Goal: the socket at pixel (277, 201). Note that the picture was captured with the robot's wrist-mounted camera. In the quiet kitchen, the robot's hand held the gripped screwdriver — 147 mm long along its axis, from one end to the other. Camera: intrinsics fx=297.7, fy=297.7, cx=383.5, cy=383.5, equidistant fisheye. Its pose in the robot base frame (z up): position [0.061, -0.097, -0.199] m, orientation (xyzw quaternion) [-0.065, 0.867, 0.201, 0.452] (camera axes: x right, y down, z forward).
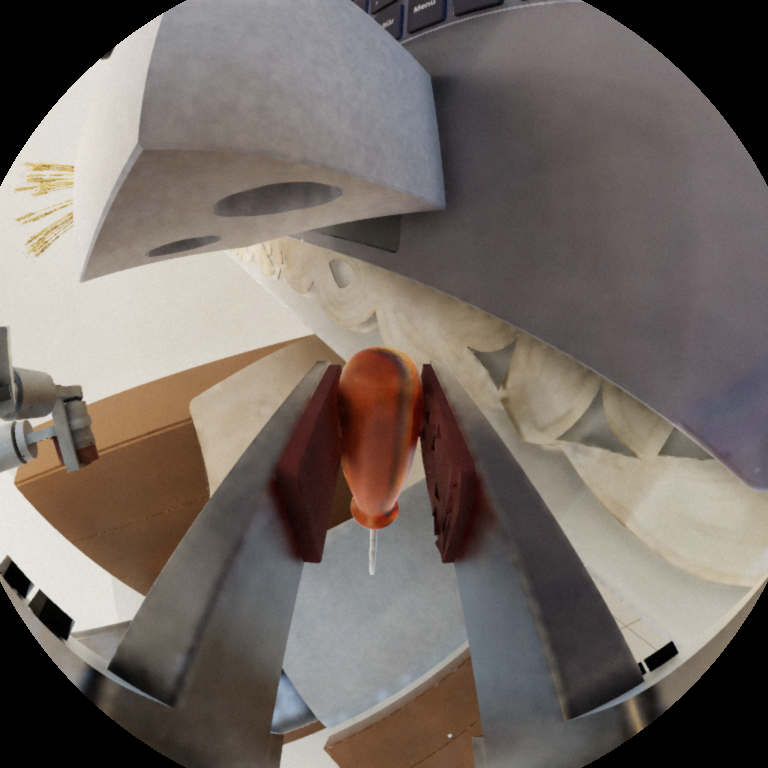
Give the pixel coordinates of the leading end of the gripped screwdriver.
(382, 355)
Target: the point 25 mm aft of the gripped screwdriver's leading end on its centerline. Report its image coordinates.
(378, 439)
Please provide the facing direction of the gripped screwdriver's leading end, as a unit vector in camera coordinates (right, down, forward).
[0.05, -0.79, -0.61]
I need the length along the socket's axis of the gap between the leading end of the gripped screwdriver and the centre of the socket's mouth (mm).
32.1
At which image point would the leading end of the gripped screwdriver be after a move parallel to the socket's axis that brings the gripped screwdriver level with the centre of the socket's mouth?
(370, 191)
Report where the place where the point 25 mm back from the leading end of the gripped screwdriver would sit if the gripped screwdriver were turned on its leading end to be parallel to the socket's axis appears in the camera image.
(389, 455)
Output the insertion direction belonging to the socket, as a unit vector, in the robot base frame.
[0.00, -1.00, 0.00]
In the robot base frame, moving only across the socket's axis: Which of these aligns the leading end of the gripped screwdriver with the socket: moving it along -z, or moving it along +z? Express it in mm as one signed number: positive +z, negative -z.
15.4
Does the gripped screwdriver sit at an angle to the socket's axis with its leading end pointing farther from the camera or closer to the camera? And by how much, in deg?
14.5° closer
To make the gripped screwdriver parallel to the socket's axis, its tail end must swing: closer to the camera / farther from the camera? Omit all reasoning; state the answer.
Closer
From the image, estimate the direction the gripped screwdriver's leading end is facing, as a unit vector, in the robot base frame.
[-0.26, -0.97, 0.05]
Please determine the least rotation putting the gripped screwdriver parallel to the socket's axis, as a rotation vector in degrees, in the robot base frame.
[3, 0, 15]
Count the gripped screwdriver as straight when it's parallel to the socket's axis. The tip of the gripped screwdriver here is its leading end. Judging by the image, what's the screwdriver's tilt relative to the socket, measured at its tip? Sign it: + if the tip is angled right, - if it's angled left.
4.0°
